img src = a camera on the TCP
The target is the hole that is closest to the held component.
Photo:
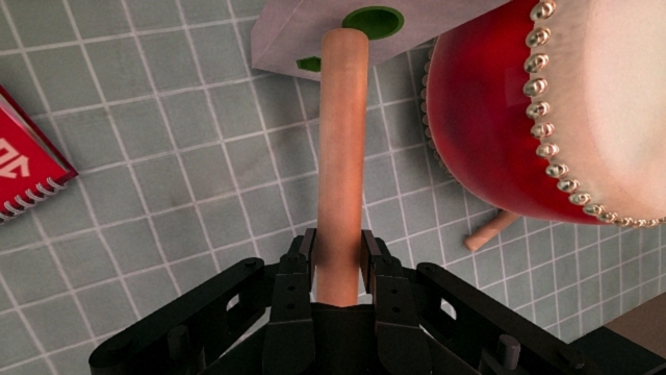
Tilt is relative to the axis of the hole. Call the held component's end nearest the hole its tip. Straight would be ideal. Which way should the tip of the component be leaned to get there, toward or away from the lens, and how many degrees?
Away from the lens, 5°

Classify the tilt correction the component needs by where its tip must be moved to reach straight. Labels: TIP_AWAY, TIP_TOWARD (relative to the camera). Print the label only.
TIP_AWAY

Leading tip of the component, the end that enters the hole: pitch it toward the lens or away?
Away

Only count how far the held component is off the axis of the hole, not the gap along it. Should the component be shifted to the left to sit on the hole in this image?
No

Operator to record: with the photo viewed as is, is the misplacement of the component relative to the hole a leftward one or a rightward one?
Leftward

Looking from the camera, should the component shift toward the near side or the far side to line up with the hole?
Far side
